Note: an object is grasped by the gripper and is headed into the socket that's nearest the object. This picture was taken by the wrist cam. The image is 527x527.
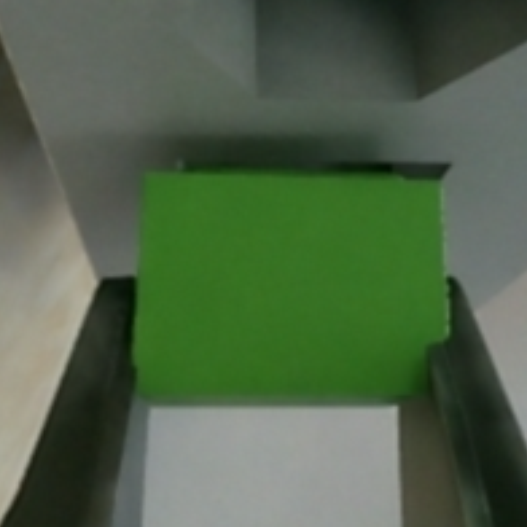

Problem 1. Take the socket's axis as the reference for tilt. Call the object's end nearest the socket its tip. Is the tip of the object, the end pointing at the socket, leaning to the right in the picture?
Yes
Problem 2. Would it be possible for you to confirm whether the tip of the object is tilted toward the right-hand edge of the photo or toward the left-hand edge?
It is tilted toward the right-hand edge.
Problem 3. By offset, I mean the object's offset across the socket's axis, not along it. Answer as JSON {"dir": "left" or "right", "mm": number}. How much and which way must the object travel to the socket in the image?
{"dir": "right", "mm": 3}
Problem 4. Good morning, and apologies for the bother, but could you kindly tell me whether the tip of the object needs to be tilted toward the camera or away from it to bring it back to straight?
Away
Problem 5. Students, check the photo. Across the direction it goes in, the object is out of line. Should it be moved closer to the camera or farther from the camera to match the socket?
Farther
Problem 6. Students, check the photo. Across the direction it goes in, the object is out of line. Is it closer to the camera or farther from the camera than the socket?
Closer
